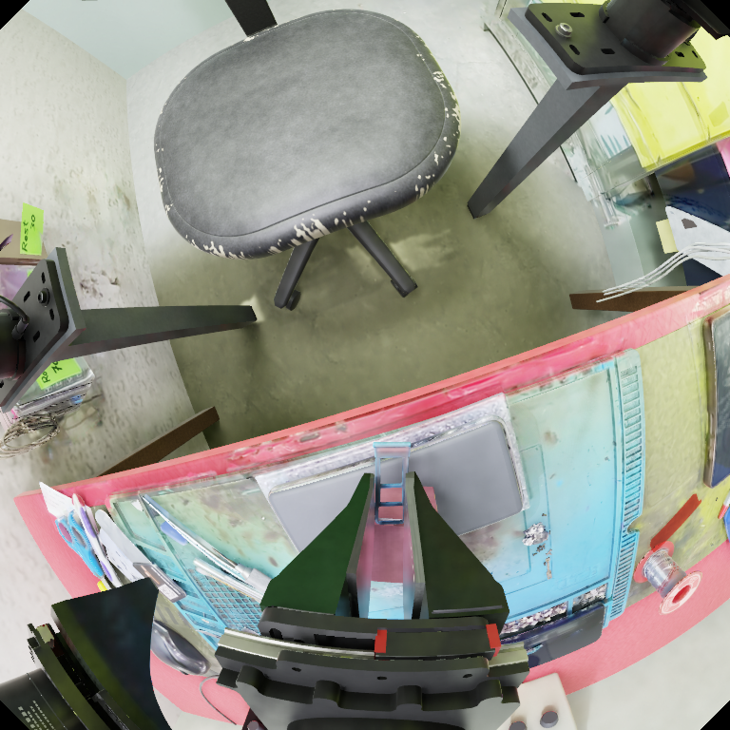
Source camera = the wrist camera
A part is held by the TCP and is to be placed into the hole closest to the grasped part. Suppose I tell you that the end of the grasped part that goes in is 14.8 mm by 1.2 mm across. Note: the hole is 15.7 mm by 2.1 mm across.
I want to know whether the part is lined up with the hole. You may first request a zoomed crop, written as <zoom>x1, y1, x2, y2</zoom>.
<zoom>320, 430, 460, 570</zoom>
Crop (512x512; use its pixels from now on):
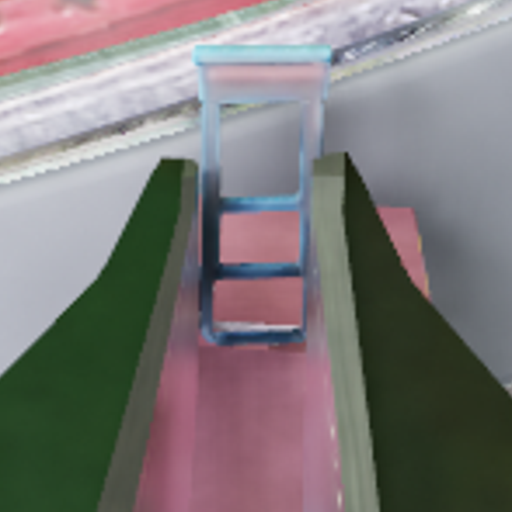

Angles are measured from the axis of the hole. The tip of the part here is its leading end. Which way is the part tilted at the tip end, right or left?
Right

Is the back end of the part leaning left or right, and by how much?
Left, 4°

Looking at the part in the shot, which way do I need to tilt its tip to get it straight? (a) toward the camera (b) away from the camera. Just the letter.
b

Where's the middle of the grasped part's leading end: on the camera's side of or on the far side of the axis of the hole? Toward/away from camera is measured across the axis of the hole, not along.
camera's side

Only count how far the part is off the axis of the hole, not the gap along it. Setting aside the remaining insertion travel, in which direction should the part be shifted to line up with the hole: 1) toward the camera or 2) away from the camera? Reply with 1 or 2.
2
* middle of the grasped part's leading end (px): [256, 343]
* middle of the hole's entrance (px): [267, 329]
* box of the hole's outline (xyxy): [209, 320, 324, 337]
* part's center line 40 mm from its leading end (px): [262, 63]
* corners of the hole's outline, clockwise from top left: [210, 320], [324, 328], [324, 337], [209, 329]
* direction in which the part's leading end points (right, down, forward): [0.01, 0.99, 0.11]
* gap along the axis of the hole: 2.9 mm
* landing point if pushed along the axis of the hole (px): [254, 360]
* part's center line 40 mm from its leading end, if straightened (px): [283, 70]
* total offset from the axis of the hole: 7.7 mm
